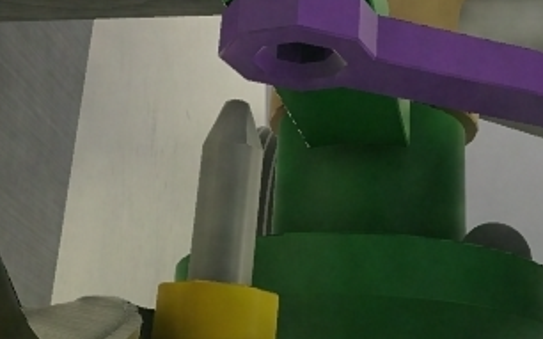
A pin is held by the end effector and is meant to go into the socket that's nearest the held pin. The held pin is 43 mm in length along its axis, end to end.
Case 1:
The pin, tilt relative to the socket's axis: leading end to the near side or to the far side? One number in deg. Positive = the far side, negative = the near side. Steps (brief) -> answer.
If it were straight, the pin would be seen about 70° from end-on
It's seen about 71° from end-on
Its tail end leans 71 - 70 = 1° to the far side, so its leading end points to the near side
Answer: -1
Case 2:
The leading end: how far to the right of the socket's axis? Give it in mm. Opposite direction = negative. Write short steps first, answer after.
Leading end at (237, 102), socket at (299, 60)
Gap along the axis ≈ 5.0 mm
Pushed straight in, it lands at (241, 62)
Its miss has a component of 58.0 px left
Scale that way ≈ 8.39 px/mm
Offset = 58.0 / 8.39 = 6.9 mm
Answer: -6.9
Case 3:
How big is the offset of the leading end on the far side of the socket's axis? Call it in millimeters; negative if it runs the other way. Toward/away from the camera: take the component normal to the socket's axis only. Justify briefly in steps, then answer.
Leading end at (237, 102), socket at (299, 60)
Gap along the axis ≈ 5.0 mm
Pushed straight in, it lands at (241, 62)
Its miss has a component of 6.1 px to the far side
Scale that way ≈ 3.21 px/mm
Offset = 6.1 / 3.21 = 1.9 mm
Answer: 1.9
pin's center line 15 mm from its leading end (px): (224, 228)
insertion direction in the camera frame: [0.06, -0.90, 0.44]
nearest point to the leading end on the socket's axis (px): (296, 100)
